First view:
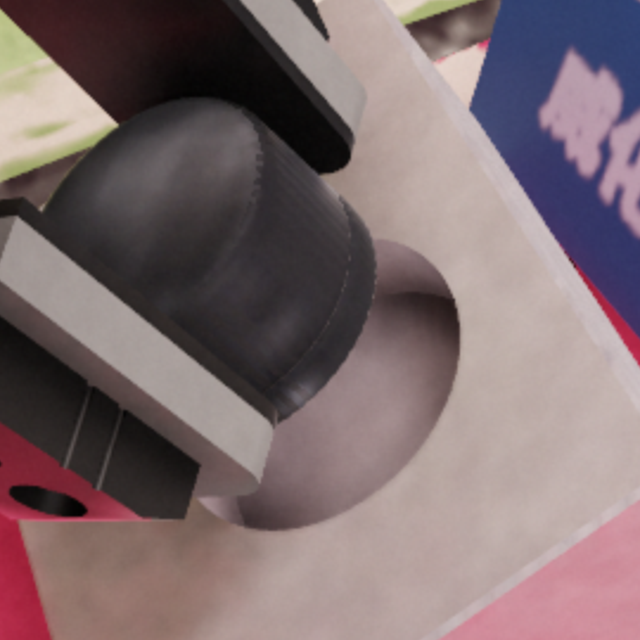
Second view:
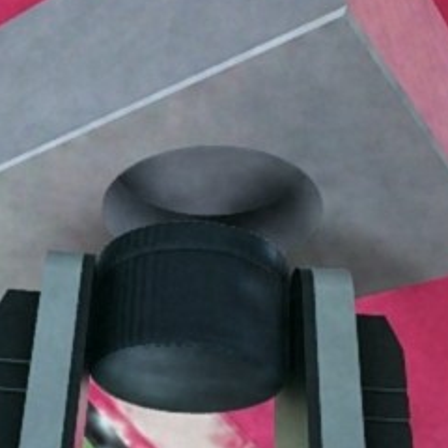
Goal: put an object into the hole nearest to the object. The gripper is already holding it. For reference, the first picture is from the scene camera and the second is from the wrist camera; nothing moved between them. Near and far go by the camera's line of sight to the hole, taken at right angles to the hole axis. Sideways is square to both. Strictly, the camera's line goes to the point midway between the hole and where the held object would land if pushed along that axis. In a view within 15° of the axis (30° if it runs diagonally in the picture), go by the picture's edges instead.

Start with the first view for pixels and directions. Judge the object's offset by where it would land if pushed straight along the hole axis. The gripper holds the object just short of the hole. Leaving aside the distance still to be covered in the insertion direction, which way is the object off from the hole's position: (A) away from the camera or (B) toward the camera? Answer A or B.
A
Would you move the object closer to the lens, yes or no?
Yes
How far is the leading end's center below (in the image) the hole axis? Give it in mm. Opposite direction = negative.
-0.5
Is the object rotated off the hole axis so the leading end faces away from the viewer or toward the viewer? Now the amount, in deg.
toward, 3 deg
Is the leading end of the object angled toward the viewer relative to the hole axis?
yes
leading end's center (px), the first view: (254, 318)
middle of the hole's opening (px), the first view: (312, 378)
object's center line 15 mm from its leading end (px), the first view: (157, 236)
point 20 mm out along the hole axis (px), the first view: (197, 273)
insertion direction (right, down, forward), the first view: [0.43, 0.52, 0.74]
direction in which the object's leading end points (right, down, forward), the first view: [0.48, 0.51, 0.71]
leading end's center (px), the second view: (191, 268)
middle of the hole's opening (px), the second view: (210, 214)
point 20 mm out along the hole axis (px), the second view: (207, 334)
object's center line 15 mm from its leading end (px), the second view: (188, 363)
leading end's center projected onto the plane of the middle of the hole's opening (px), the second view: (193, 222)
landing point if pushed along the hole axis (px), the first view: (299, 359)
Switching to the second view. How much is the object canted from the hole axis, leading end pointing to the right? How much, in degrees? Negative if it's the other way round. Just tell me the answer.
0
